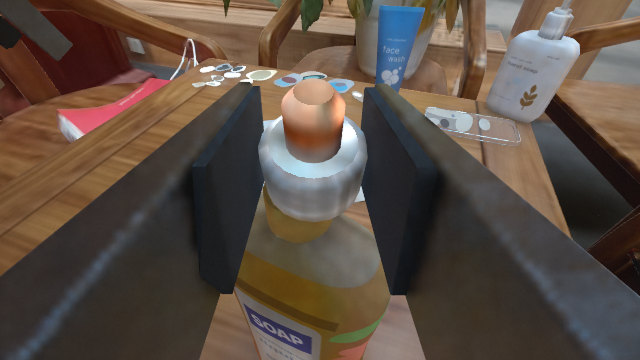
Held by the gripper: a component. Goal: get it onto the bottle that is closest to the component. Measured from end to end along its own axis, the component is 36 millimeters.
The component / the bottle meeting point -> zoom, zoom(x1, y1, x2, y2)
zoom(190, 40, 420, 270)
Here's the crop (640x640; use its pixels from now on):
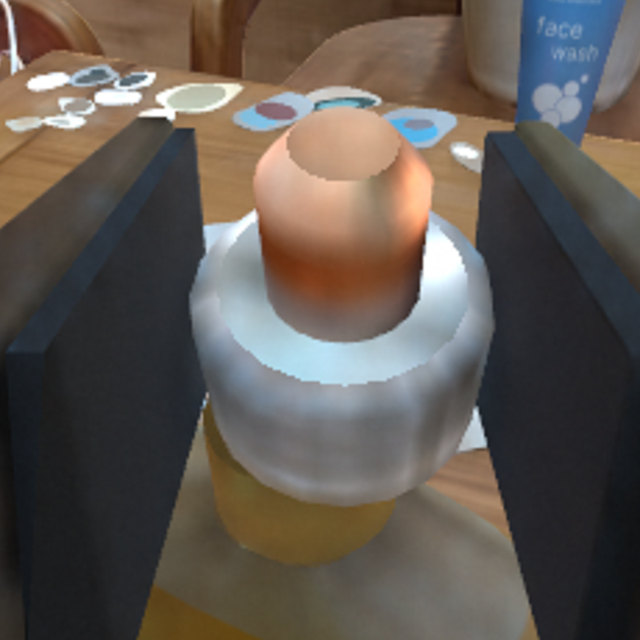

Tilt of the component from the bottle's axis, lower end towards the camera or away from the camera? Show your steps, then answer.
Lower end at [343, 387]
30 mm back along its center line: [343, 198]
If it were straight, that would be at [342, 154]
The difference has a component of 36.4 px towards the camera
At about 5.47 px/mm, that's 36.4 / 5.47 = 6.7 mm
Its tail end leans asin(6.7 / 30) = 13° that way, so its lower end points away from the camera
So: Away

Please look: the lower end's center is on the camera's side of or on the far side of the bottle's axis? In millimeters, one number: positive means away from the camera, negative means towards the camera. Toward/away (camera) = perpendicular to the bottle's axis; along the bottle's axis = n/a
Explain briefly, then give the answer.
Lower end at [343, 387], bottle at [302, 410]
Gap along the axis ≈ 5.9 mm
Pushed straight on, it lands at [343, 422]
Its miss has a component of 13.4 px towards the camera
Scale that way ≈ 5.69 px/mm
Offset = 13.4 / 5.69 = 2.4 mm
So: -2.4

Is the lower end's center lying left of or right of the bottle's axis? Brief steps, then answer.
Lower end at [343, 387], bottle at [302, 410]
Gap along the axis ≈ 5.9 mm
Pushed straight on, it lands at [343, 422]
Its miss has a component of 40.4 px right
Scale that way ≈ 8.01 px/mm
Offset = 40.4 / 8.01 = 5.0 mm
So: Right
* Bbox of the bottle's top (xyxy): [203, 345, 402, 487]
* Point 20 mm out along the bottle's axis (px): [296, 280]
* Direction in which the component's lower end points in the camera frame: [-0.02, 0.56, 0.83]
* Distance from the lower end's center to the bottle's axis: 5.6 mm
